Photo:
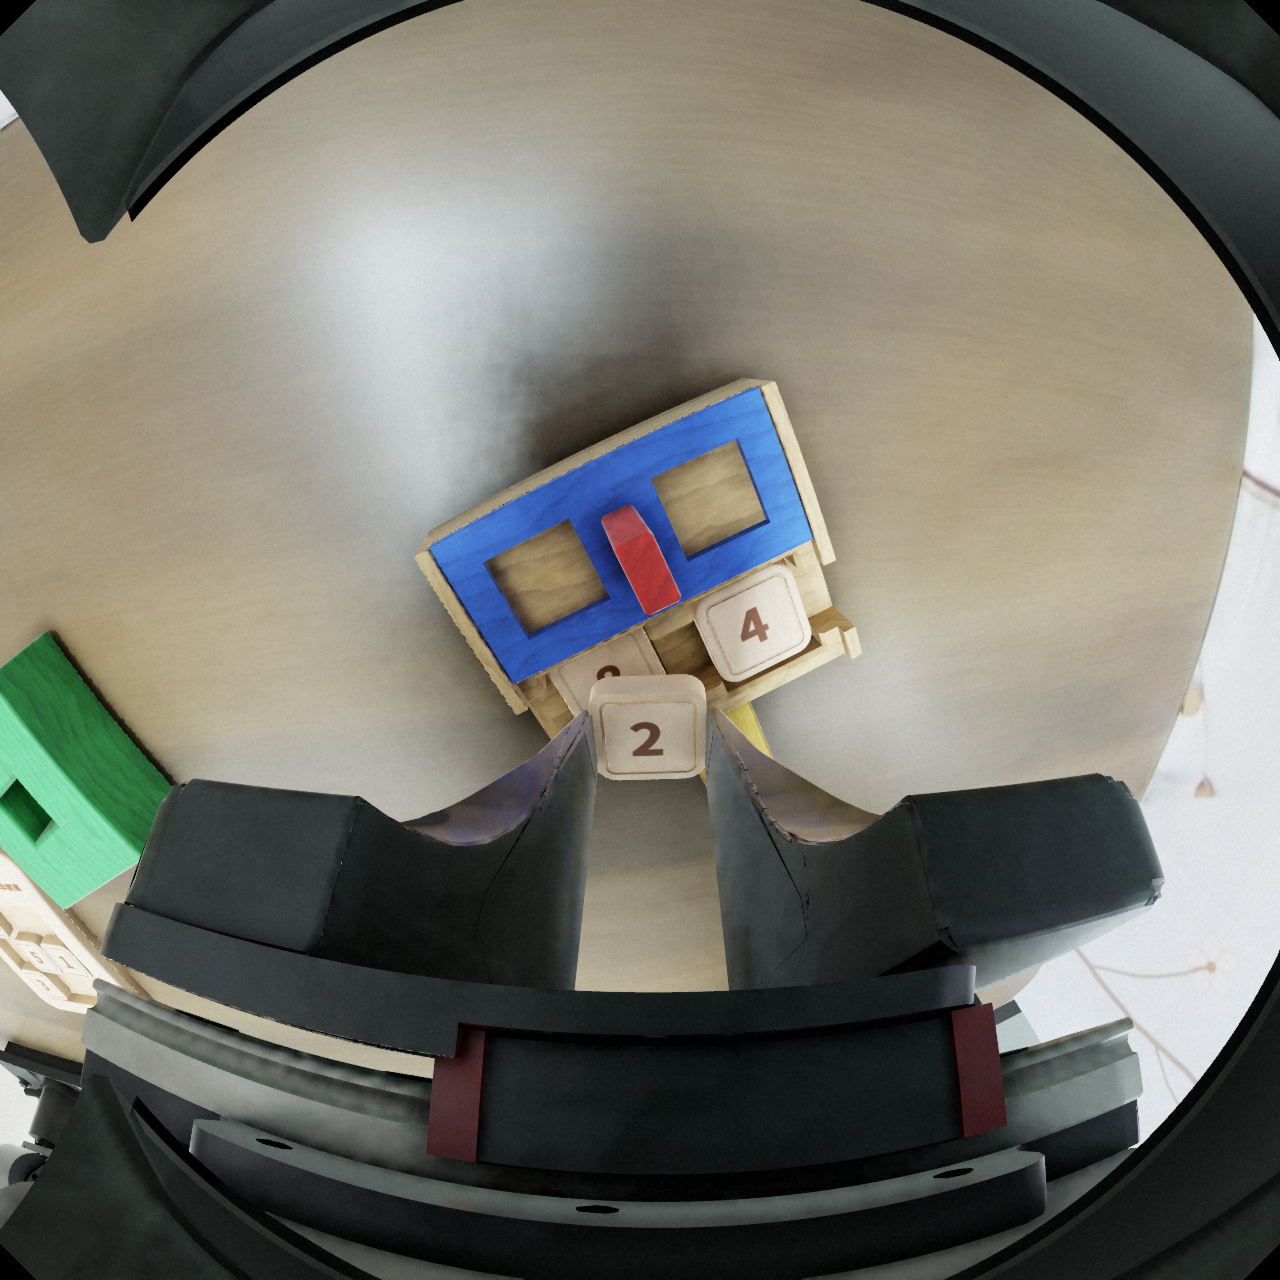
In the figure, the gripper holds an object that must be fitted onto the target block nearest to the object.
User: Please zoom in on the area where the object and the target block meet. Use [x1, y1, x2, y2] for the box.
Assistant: [460, 500, 770, 810]
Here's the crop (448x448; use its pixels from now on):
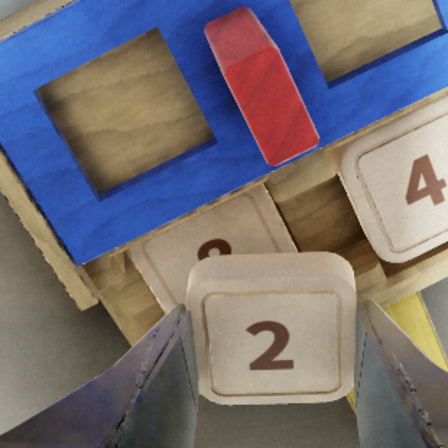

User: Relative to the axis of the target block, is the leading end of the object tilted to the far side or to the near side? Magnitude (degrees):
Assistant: Near side, 2°

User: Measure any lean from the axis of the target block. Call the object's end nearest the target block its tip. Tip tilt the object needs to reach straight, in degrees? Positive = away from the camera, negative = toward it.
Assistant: +2°

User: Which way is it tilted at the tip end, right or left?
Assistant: right
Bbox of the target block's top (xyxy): [116, 168, 314, 347]

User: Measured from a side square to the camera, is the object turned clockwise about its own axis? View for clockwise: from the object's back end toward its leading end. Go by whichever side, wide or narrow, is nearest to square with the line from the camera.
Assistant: No
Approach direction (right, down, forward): [-0.17, -0.43, 0.89]
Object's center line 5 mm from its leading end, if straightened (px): (279, 334)
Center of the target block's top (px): (218, 262)

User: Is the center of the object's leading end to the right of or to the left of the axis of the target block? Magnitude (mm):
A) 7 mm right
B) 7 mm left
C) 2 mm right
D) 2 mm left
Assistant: A

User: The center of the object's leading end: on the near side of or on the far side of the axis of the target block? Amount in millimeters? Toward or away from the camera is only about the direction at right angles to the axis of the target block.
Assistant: Far side, 5 mm

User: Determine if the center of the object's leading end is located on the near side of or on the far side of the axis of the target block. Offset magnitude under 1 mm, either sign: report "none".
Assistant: Far side
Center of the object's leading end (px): (273, 318)
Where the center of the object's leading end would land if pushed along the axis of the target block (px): (258, 272)

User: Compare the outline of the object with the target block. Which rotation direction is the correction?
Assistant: Counterclockwise

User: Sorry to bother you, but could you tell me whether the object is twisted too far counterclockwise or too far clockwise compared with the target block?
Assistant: Clockwise
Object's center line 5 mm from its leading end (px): (273, 336)

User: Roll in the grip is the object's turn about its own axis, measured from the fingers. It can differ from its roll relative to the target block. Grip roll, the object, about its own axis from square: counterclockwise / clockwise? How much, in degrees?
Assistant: Counterclockwise, 1°
